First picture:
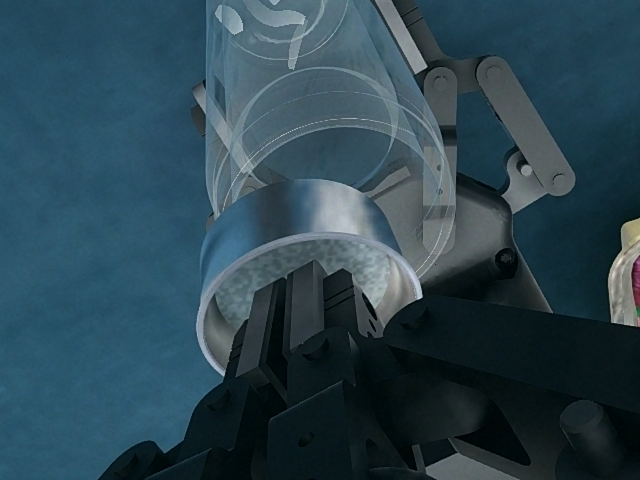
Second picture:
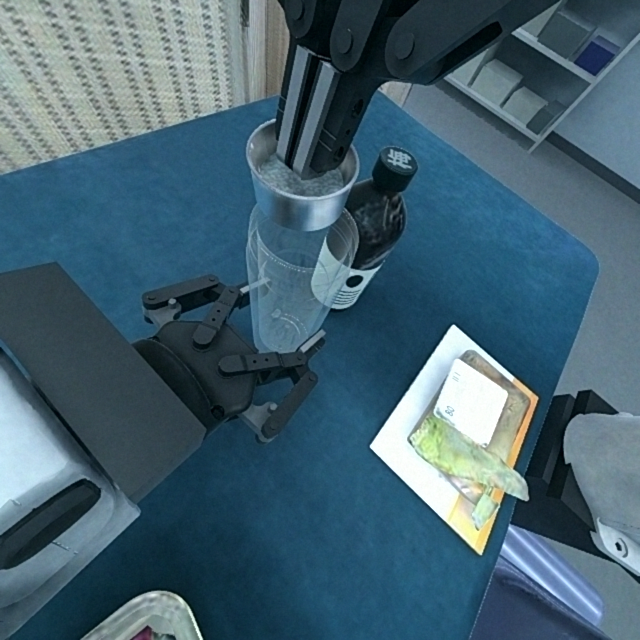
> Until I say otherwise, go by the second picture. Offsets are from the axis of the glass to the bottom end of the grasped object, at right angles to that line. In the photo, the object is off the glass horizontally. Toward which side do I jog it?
The right side
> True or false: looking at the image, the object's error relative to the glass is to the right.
False
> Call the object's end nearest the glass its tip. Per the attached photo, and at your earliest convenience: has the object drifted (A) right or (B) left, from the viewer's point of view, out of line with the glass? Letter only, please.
B
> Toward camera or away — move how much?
10 mm toward the camera.
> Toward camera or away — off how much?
10 mm away from the camera.
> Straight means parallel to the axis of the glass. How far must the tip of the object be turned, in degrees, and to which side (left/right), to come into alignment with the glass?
3 degrees, left
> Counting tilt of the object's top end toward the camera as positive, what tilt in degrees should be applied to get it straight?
-5°
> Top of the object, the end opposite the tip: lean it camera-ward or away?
Away
